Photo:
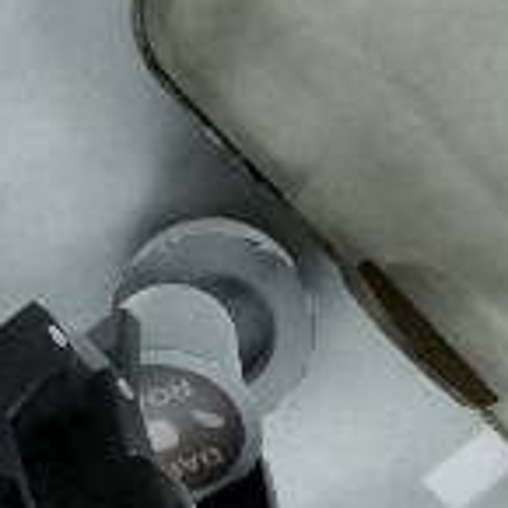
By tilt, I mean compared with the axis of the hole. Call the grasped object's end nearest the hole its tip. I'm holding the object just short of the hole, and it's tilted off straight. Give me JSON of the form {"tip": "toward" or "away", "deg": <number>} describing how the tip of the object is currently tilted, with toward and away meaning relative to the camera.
{"tip": "toward", "deg": 14}

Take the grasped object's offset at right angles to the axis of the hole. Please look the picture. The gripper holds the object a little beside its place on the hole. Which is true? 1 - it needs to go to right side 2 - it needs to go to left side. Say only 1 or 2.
1

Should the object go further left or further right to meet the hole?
right

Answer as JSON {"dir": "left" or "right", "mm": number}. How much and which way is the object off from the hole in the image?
{"dir": "left", "mm": 11.1}
